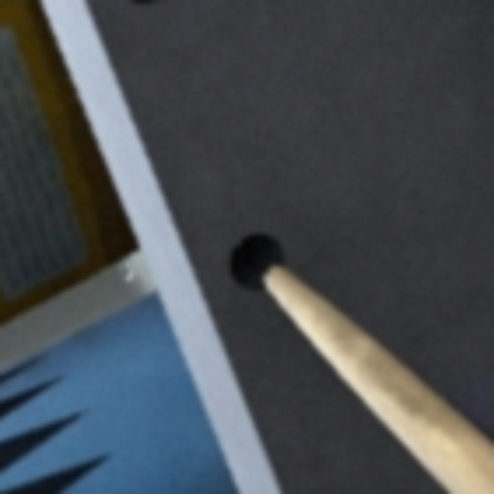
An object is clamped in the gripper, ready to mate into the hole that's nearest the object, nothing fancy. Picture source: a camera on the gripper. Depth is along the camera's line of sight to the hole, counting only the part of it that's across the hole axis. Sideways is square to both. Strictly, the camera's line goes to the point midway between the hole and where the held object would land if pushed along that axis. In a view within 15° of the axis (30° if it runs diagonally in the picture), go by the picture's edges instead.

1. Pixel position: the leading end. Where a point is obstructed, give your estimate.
(273, 276)

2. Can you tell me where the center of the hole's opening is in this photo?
(257, 262)

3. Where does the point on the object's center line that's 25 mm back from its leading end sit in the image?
(317, 318)

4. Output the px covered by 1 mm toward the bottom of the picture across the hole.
7.4

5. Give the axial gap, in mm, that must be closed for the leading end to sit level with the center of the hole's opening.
3 mm

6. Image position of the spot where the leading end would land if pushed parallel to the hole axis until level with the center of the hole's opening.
(267, 272)

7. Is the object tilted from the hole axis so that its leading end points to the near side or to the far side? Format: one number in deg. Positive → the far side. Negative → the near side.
+1.6

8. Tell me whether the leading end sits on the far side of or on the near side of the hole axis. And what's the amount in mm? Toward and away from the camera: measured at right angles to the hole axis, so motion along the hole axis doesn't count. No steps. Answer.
far side, 2 mm

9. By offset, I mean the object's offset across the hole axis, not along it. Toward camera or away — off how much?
2 mm away from the camera.

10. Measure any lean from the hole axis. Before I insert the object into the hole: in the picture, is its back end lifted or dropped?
Dropped

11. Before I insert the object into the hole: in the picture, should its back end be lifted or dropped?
Lifted
